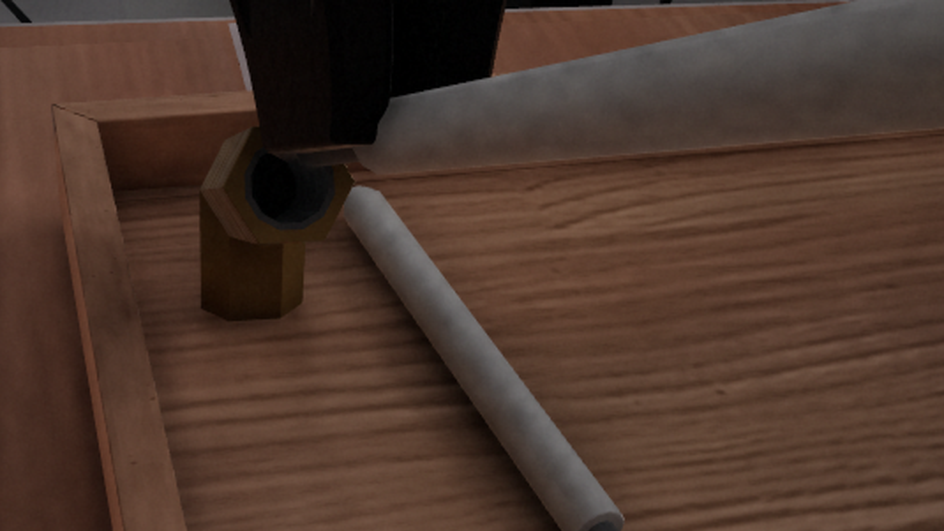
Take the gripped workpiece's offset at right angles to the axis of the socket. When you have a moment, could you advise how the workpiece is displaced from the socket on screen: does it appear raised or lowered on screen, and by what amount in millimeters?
Raised, 4.5 mm
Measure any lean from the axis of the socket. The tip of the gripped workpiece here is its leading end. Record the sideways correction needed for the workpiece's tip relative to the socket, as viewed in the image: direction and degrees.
Right, 12°
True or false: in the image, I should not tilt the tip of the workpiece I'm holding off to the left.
True
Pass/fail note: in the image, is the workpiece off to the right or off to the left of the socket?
Off to the right
